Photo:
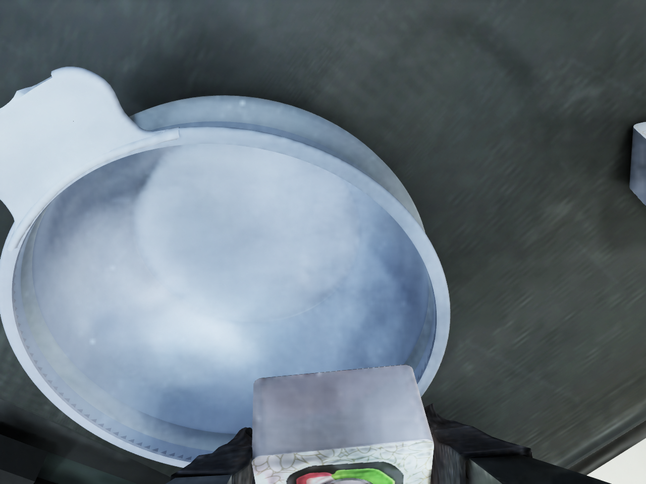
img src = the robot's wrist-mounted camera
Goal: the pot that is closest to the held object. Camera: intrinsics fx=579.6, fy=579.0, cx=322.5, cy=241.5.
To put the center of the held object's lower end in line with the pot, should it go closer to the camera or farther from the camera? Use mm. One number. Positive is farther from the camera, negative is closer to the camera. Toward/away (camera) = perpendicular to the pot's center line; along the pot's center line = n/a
-10

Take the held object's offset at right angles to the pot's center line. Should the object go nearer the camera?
Yes

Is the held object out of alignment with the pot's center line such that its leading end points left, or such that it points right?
left

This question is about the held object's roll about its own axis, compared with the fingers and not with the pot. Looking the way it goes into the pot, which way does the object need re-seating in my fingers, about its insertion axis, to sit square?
Clockwise

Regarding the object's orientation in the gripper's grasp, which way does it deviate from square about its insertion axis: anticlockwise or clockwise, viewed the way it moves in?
Anticlockwise

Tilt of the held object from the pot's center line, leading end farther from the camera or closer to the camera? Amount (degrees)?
0.5 deg farther

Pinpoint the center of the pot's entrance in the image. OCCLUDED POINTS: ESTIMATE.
(228, 337)

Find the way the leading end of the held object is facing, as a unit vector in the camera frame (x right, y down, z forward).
[-0.08, -0.56, 0.83]

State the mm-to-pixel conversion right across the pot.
3.7

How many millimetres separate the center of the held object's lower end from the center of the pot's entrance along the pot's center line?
18 mm

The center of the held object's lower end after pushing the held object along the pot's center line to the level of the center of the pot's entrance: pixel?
(334, 369)

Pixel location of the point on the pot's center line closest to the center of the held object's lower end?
(219, 386)
